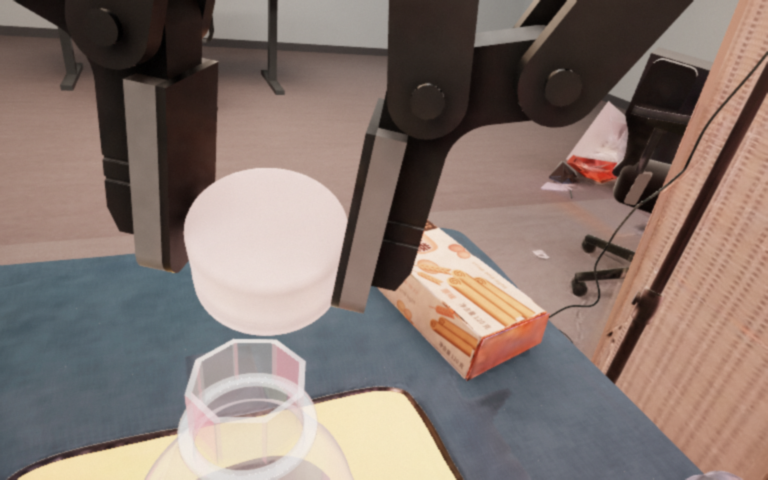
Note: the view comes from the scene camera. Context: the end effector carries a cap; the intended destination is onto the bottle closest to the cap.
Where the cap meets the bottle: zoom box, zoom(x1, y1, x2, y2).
zoom(0, 70, 410, 480)
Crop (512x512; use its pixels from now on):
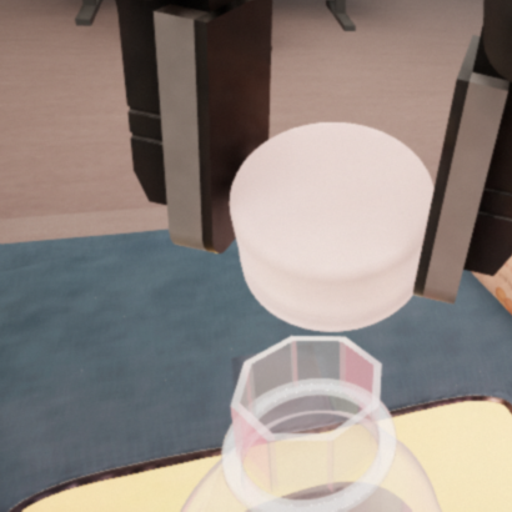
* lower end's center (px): (337, 250)
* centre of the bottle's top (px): (310, 383)
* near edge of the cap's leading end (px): (340, 332)
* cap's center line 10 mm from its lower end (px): (336, 216)
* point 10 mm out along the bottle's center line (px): (309, 340)
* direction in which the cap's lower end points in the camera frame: [-0.16, 0.61, 0.77]
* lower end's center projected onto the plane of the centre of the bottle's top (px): (336, 338)
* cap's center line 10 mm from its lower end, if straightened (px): (337, 202)

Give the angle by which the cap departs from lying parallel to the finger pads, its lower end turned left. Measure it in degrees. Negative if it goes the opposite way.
0

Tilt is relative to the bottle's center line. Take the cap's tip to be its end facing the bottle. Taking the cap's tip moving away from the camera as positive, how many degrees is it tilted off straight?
21°

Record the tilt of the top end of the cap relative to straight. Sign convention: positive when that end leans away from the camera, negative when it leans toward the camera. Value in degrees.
-21°

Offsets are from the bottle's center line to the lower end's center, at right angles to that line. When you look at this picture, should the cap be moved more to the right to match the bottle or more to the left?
left

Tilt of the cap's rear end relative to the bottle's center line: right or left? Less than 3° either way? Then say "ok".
ok

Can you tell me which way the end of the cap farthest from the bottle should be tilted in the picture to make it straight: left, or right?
Right

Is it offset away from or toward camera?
Away
